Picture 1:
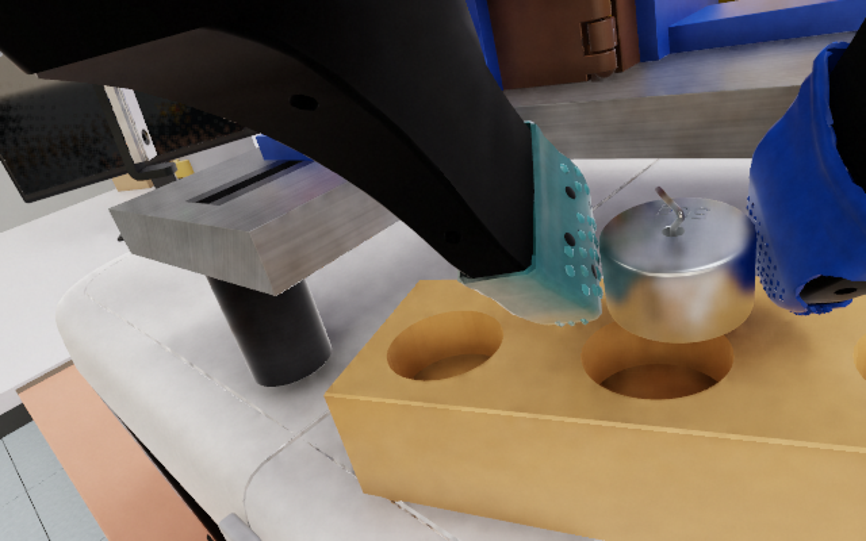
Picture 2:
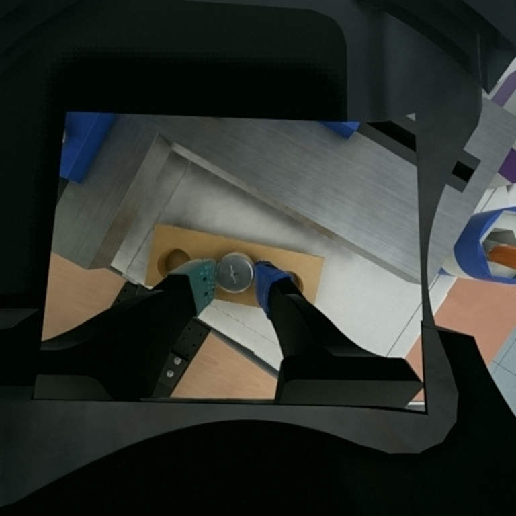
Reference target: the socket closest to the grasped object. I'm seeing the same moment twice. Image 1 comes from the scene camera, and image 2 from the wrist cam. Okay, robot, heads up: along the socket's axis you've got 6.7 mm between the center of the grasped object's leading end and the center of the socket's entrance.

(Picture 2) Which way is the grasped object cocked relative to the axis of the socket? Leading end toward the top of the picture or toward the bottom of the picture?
up

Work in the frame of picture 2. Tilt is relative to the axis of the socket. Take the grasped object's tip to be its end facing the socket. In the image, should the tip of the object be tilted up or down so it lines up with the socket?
down

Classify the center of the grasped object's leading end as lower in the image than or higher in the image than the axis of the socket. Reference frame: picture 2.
higher

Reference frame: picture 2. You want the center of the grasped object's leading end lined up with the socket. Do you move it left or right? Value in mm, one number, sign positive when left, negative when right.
5.2

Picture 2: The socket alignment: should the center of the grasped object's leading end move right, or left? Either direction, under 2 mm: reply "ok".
left
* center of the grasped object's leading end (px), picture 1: x=677, y=300
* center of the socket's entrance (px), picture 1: x=653, y=352
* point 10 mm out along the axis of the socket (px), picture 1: x=649, y=305
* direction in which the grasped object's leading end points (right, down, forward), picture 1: [0.26, 0.82, 0.52]
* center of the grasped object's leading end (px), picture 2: x=236, y=269
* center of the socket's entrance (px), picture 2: x=230, y=276
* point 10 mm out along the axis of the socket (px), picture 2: x=228, y=278
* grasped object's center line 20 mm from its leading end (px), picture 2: x=233, y=276
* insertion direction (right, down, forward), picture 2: [-0.01, -0.04, 1.00]
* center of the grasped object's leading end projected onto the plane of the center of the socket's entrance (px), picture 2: x=237, y=268
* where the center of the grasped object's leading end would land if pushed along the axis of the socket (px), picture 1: x=679, y=330

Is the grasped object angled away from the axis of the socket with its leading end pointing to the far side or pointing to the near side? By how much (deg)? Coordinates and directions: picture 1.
far side, 6.4 degrees

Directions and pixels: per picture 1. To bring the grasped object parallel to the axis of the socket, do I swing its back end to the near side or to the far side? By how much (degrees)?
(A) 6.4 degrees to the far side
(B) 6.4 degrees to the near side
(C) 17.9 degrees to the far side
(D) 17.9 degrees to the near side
A
